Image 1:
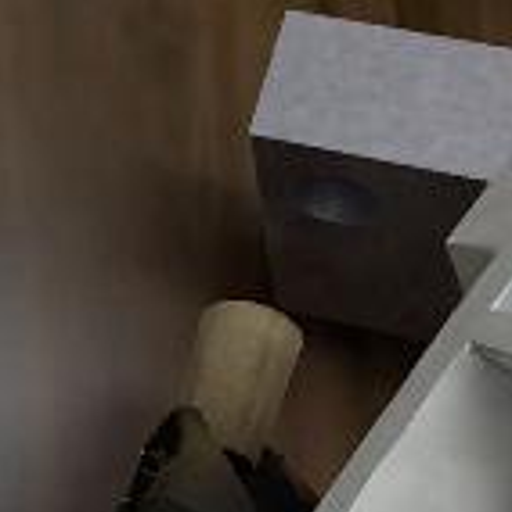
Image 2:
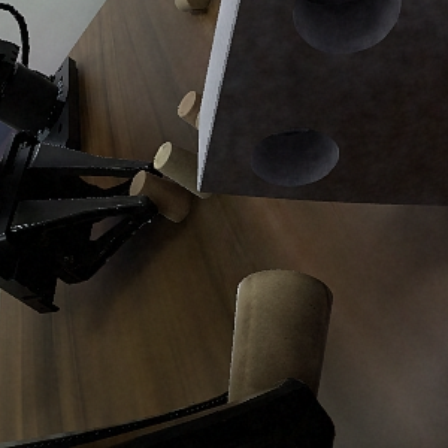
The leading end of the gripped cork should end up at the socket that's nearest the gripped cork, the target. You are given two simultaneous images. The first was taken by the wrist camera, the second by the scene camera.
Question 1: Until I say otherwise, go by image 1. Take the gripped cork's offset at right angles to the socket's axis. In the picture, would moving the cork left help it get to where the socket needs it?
No
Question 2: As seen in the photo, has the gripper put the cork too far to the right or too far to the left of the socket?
It has put it too far to the left.
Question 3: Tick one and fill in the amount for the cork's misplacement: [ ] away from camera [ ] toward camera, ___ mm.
Toward camera, 2.2 mm
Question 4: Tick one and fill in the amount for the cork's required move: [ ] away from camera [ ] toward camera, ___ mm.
Away from camera, 2.2 mm
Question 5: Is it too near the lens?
Yes
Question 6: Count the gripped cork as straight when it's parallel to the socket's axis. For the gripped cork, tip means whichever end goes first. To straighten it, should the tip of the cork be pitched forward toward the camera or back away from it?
The tip should be pitched forward toward the camera.
